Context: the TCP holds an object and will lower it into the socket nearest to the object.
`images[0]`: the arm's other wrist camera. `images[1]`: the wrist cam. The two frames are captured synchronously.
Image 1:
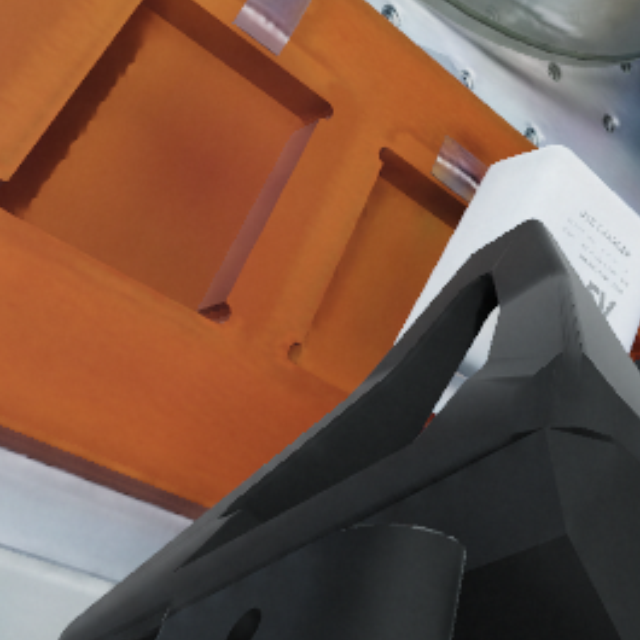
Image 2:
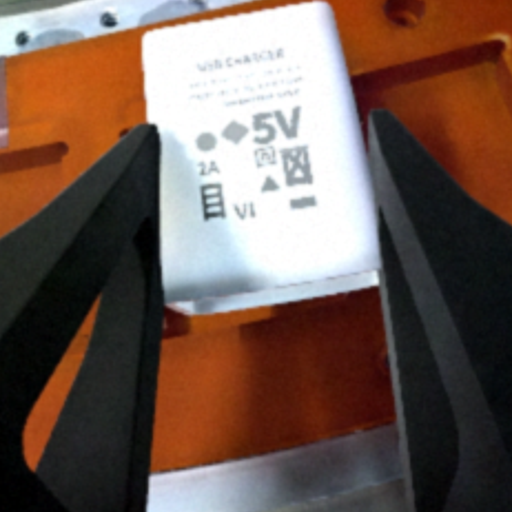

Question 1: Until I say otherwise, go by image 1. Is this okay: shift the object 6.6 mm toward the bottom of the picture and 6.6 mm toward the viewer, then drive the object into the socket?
Not yet. That move goes the wrong way. Tilt the object's tail end 3.4° toward the top of the picture and 5.6° away from the viewer, pivoting on its leading end. Twist it 4.3° anticlockwise, as seen from its tail end. Shift the object 6.6 mm toward the top of the picture and 6.6 mm toward the viewer. Then guide it straight in.
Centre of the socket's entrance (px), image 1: [415, 293]
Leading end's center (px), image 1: [497, 309]
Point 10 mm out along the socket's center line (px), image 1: [448, 284]
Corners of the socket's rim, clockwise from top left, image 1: [383, 142], [516, 242], [449, 448], [283, 359]
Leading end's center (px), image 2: [265, 179]
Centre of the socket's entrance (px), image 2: [224, 210]
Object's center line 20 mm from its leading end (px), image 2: [255, 147]
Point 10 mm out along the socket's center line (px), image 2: [218, 194]
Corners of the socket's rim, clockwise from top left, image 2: [117, 128], [290, 89], [348, 299], [151, 342]
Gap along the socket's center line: 14.5 mm
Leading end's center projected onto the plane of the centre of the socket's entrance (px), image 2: [270, 205]
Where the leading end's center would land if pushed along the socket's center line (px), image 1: [448, 319]

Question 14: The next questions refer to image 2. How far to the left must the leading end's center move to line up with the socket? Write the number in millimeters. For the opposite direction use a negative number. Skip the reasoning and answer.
9.2

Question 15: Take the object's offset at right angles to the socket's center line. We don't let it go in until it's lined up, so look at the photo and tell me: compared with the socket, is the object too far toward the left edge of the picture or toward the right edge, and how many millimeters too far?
Toward the right edge, 9.2 mm
